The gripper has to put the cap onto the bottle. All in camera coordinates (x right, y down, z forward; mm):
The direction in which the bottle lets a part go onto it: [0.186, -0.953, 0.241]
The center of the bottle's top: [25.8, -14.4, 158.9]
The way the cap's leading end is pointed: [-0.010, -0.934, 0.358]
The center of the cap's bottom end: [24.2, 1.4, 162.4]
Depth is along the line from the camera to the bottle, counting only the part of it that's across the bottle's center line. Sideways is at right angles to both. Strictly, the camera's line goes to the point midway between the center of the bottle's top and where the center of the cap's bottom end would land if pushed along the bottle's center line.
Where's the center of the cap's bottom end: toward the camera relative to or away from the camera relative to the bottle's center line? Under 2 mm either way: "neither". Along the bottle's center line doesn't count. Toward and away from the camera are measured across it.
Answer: Away
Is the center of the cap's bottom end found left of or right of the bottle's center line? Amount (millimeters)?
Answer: Right, 0.4 mm
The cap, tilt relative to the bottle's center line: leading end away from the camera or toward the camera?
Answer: Away
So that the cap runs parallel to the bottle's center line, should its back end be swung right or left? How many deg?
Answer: Left, 11.9 degrees
